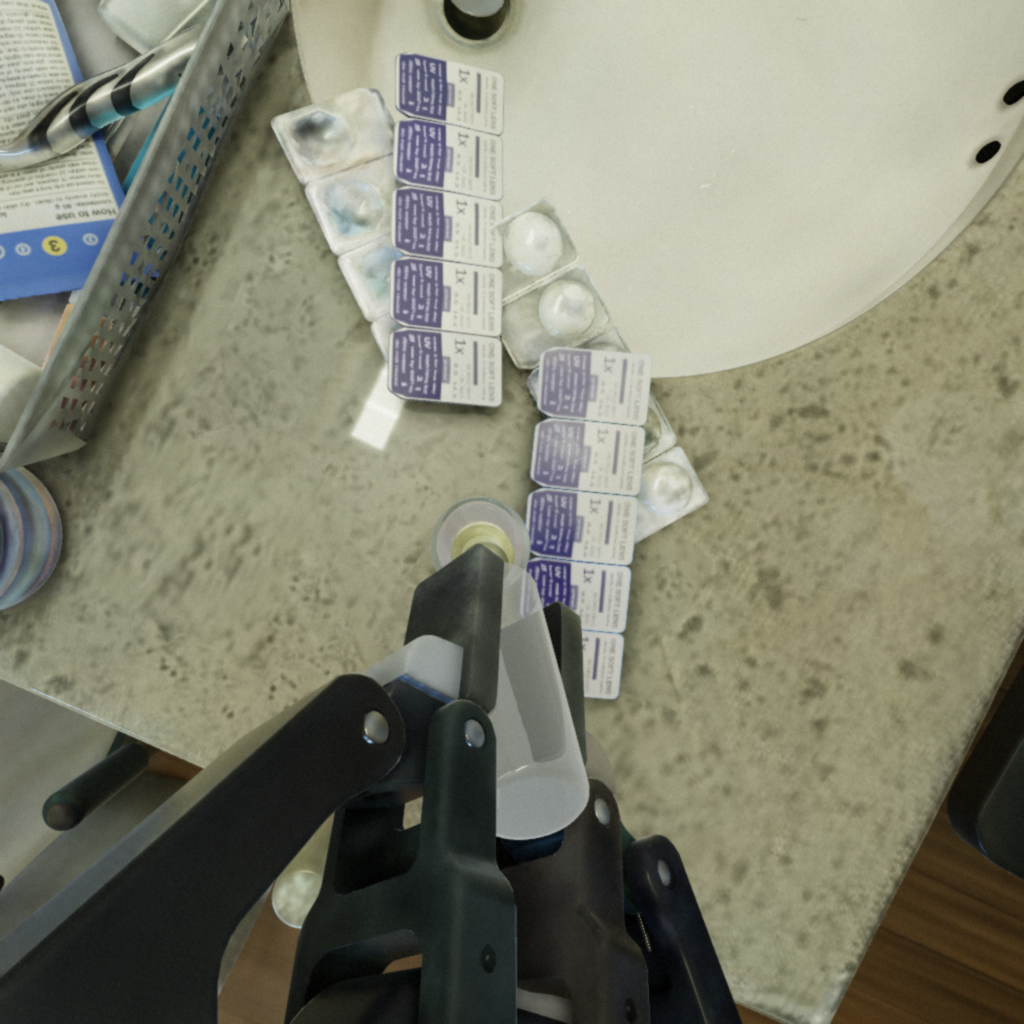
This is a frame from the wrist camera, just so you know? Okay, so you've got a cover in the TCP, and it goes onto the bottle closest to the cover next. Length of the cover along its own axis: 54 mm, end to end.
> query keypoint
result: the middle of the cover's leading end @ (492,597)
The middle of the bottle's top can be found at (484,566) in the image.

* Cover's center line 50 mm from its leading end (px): (524,788)
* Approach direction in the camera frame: [-0.06, -0.04, 1.00]
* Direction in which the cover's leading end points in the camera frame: [-0.13, -0.53, 0.84]
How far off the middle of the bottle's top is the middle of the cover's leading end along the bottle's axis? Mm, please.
Hard to tell when looking along the axis: about 0 to 14 mm. A look from the side would help.
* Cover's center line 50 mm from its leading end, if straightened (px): (501,653)
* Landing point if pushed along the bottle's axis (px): (491,591)
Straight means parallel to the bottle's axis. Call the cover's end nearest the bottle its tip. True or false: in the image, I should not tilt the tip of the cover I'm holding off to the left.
True
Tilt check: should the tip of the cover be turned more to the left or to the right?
right
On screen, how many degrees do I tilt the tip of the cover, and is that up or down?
30°, down
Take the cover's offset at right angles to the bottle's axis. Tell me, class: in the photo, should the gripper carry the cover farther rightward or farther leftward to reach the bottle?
It should carry it farther leftward.
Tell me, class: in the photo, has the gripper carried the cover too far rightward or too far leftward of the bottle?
It has carried it too far rightward.
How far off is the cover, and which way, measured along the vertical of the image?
6 mm toward the bottom
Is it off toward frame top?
No
